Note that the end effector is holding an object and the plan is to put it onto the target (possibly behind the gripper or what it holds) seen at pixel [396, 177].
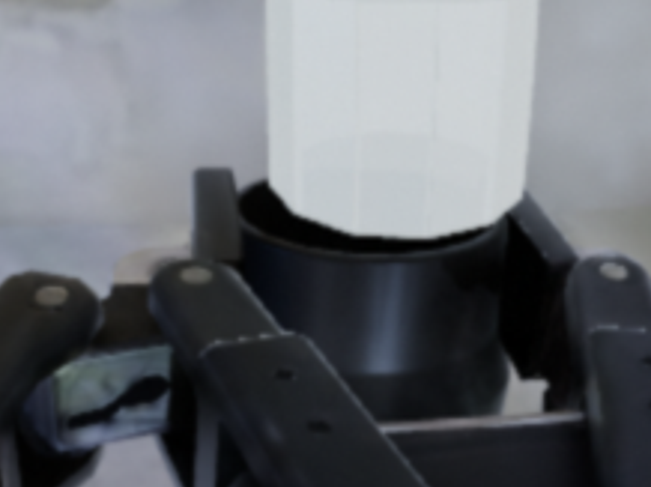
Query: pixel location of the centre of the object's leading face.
(366, 205)
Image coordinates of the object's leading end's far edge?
(370, 165)
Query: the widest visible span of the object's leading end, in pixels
283 px
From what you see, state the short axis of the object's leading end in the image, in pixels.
93 px
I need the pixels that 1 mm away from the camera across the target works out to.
2.6
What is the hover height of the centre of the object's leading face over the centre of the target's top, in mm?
5.5 mm
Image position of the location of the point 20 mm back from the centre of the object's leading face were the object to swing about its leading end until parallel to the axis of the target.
(362, 307)
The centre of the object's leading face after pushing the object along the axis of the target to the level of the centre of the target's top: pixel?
(367, 175)
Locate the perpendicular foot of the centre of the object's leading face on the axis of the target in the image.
(395, 207)
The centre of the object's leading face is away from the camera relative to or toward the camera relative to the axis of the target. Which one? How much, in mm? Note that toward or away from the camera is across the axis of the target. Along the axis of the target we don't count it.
away, 0.3 mm
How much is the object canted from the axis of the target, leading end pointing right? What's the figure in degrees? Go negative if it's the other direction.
0.5
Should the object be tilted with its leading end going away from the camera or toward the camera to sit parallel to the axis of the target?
toward
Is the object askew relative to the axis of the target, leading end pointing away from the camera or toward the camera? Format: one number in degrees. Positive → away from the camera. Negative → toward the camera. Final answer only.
8.1
